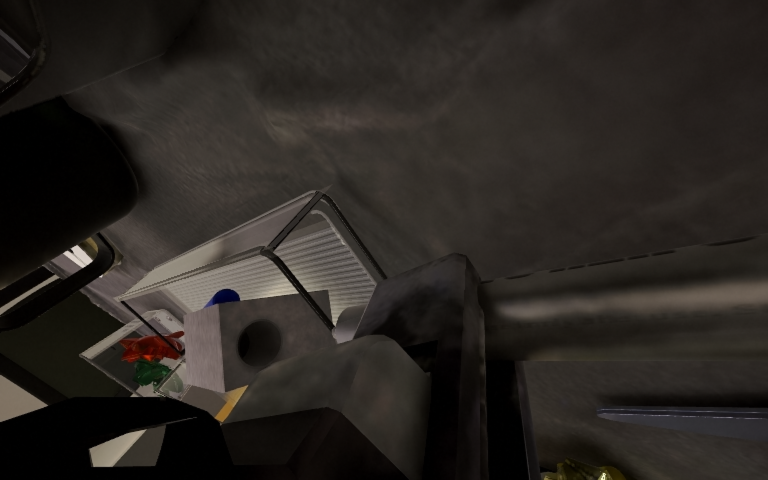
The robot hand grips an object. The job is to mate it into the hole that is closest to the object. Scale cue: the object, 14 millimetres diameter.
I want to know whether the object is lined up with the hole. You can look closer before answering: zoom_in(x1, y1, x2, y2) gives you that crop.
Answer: zoom_in(220, 240, 390, 410)
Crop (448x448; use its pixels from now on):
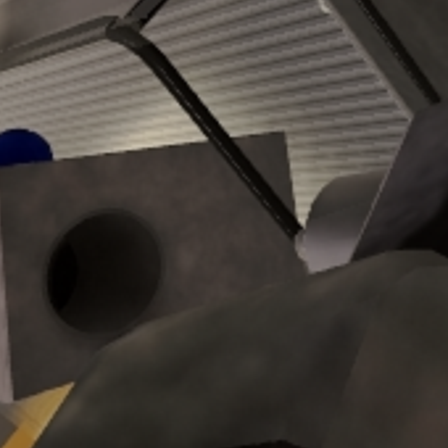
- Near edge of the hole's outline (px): x=46, y=276
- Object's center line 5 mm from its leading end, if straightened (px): x=330, y=241

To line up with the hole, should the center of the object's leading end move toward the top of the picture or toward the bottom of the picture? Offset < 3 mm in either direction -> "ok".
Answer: ok

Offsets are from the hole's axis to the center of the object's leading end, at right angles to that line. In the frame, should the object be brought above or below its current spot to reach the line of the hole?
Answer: Below

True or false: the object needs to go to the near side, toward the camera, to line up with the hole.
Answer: False

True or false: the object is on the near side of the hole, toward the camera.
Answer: True

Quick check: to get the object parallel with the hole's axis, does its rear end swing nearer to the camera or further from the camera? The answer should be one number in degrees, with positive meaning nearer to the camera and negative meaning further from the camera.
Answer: 3.5

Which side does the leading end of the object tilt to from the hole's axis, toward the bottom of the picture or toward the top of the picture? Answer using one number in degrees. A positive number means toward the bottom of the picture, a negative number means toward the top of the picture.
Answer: 0.0
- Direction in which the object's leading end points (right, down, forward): [-0.73, 0.25, 0.63]
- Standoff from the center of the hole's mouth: 50 mm
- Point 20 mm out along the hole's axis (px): x=171, y=268
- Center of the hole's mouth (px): x=106, y=272
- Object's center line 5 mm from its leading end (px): x=332, y=241
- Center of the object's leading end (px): x=300, y=244
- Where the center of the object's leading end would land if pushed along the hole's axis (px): x=102, y=260
